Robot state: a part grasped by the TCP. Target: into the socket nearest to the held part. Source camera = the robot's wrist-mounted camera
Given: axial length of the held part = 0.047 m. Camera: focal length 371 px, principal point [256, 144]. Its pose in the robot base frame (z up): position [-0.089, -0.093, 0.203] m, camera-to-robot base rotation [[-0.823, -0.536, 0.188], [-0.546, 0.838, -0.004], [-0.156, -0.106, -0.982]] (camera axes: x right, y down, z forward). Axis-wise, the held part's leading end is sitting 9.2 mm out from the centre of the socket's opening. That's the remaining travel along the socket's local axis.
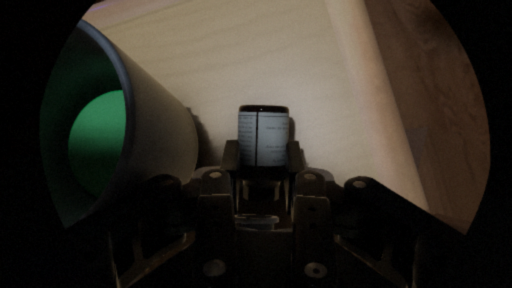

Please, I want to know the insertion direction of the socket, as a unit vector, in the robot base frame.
[-0.53, 0.84, 0.01]
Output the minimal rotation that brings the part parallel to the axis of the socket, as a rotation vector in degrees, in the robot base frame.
[9, 6, 2]
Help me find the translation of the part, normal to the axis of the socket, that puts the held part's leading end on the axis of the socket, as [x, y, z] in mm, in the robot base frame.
[2.6, 1.6, 0.8]
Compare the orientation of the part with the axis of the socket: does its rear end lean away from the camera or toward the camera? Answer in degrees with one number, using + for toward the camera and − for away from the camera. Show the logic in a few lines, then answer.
If it were straight, the part would be seen about 88° from end-on
It's seen about 78° from end-on
Its rear end leans 88 - 78 = 10° toward the camera, so its leading end points away from the camera
Answer: 10
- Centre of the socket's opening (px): [254, 216]
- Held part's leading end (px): [260, 198]
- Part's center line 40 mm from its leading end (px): [263, 120]
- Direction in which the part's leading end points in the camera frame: [-0.03, 1.00, 0.07]
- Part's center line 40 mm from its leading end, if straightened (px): [262, 121]
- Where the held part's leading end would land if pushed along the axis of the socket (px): [260, 216]
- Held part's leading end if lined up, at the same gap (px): [254, 198]
